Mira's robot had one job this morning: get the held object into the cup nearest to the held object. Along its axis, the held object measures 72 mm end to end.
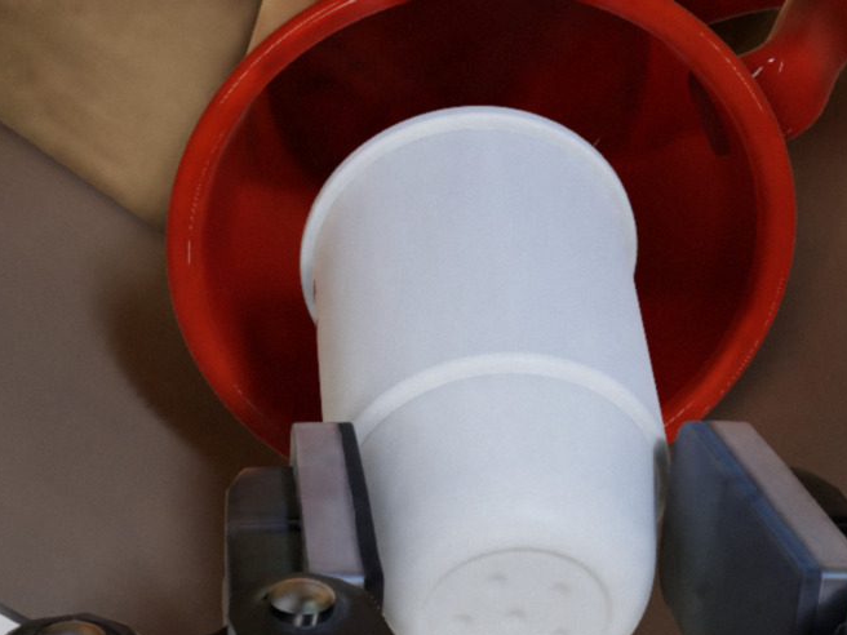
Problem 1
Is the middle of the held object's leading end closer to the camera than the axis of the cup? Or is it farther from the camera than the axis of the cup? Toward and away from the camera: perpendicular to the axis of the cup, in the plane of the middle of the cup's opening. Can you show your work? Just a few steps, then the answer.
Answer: Leading end at (465, 253), cup at (473, 269)
Gap along the axis ≈ 8.6 mm
Pushed straight in, it lands at (462, 223)
Its miss has a component of 46.0 px closer to the camera
Scale that way ≈ 6.14 px/mm
Offset = 46.0 / 6.14 = 7.5 mm
Answer: closer
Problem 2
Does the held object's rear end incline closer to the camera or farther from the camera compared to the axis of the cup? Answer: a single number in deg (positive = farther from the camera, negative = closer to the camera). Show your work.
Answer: Leading end at (465, 253)
50 mm back along its center line: (495, 483)
If it were straight, that would be at (483, 469)
The difference has a component of 15.3 px farther from the camera
At about 7.03 px/mm, that's 15.3 / 7.03 = 2.2 mm
Its rear end leans asin(2.2 / 50) = 3° that way, so its leading end points closer to the camera
Answer: +3
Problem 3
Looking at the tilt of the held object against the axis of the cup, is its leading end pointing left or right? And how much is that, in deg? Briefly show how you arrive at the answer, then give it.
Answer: Leading end at (465, 253)
50 mm back along its center line: (495, 483)
If it were straight, that would be at (483, 469)
The difference has a component of 10.2 px right
At about 8.95 px/mm, that's 10.2 / 8.95 = 1.1 mm
Its rear end leans asin(1.1 / 50) = 1° that way, so its leading end points left
Answer: 1° left
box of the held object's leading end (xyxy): [300, 100, 632, 386]
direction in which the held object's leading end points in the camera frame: [0.05, -0.64, 0.76]
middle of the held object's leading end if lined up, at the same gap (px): (476, 299)
